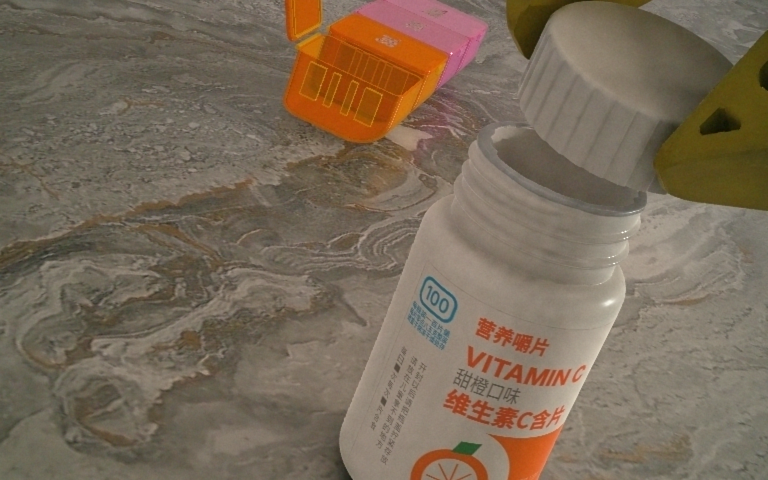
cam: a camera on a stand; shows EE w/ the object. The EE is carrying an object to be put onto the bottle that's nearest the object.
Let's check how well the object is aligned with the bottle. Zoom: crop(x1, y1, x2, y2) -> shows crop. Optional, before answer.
crop(298, 0, 768, 470)
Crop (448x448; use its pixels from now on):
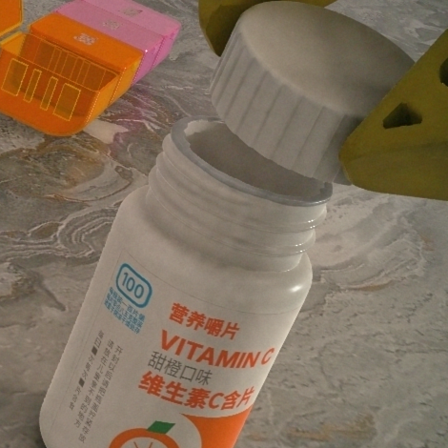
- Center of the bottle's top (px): (253, 156)
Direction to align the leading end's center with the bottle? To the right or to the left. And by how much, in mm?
Left, 6.5 mm
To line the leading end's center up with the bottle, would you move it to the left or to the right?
Left
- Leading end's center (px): (305, 119)
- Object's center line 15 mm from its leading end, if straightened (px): (335, 52)
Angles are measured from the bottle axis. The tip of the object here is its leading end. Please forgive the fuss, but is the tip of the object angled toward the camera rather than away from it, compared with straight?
No
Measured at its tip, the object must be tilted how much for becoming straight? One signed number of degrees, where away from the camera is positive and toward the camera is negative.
-11°
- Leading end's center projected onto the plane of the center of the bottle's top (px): (284, 166)
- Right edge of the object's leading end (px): (400, 163)
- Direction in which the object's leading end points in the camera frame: [-0.30, 0.74, 0.60]
